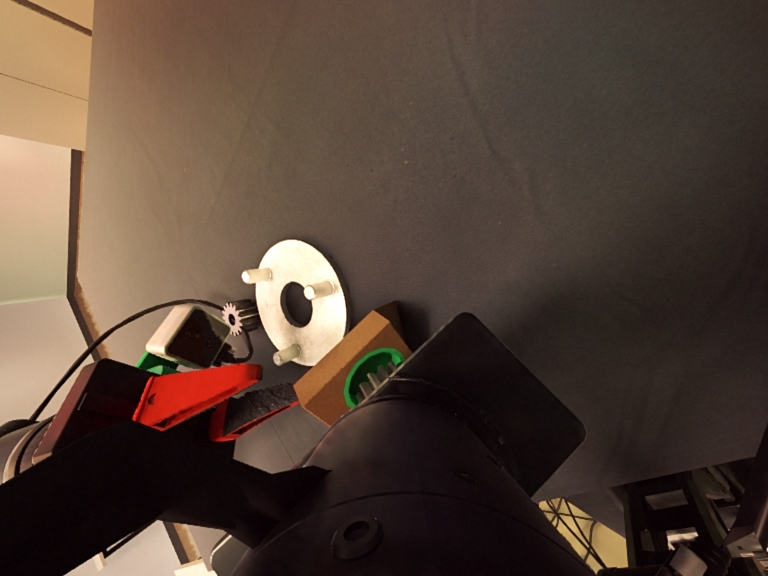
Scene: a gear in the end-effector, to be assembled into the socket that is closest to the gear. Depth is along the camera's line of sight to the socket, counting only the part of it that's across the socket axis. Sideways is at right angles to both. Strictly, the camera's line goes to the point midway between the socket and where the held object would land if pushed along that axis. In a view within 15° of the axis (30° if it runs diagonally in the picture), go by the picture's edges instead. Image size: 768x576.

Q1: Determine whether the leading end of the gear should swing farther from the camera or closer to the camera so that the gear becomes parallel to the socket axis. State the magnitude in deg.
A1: 3° farther
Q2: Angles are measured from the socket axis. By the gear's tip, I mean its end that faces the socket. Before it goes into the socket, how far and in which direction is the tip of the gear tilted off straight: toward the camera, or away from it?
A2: 3° toward the camera
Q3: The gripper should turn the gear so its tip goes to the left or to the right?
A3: So the tip goes to the left.
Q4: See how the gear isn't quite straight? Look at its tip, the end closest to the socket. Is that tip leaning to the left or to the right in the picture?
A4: Right
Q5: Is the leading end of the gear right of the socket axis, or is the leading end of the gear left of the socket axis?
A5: Right
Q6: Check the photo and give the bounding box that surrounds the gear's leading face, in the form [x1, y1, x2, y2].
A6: [356, 360, 411, 411]
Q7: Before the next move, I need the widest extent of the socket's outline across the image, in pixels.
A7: 65
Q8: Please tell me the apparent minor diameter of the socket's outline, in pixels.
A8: 44
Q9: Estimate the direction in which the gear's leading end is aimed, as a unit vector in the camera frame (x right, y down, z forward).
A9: [-0.44, -0.38, 0.81]
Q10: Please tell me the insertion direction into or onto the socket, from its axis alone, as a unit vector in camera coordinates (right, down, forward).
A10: [-0.52, -0.26, 0.81]
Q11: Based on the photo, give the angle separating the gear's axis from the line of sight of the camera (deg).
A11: 52
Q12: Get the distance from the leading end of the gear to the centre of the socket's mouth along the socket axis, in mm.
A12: 7.0
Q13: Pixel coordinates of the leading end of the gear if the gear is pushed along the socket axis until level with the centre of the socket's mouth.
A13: (380, 380)
